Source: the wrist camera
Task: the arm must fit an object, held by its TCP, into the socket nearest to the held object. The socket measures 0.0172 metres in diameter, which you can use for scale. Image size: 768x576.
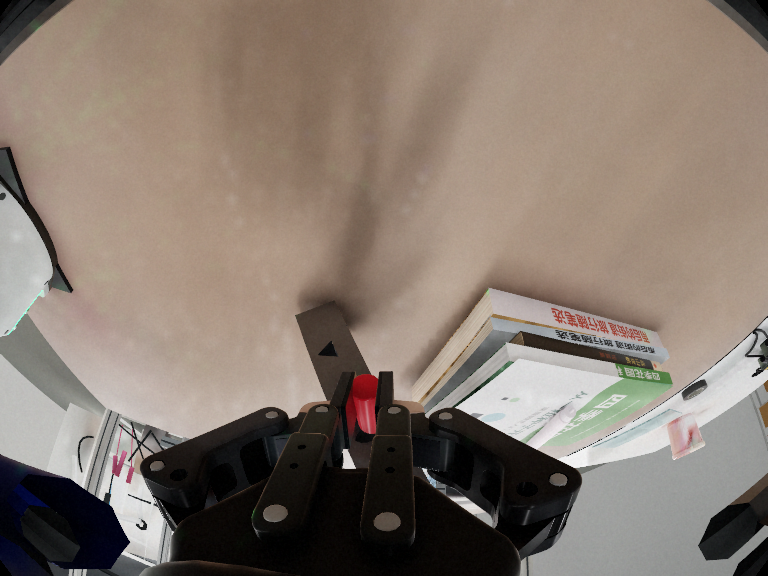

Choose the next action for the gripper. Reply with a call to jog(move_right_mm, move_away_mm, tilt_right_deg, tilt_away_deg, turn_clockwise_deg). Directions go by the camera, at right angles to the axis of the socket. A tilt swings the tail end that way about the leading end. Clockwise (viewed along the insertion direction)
jog(-5.5, -0.3, -3, -6, 0)
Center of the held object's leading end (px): x=372, y=423
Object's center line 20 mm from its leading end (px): x=369, y=406
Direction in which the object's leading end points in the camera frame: [0.05, 0.76, 0.65]
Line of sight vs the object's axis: 26 degrees
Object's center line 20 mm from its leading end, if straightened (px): x=368, y=410
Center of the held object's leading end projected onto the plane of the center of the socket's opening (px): x=373, y=425
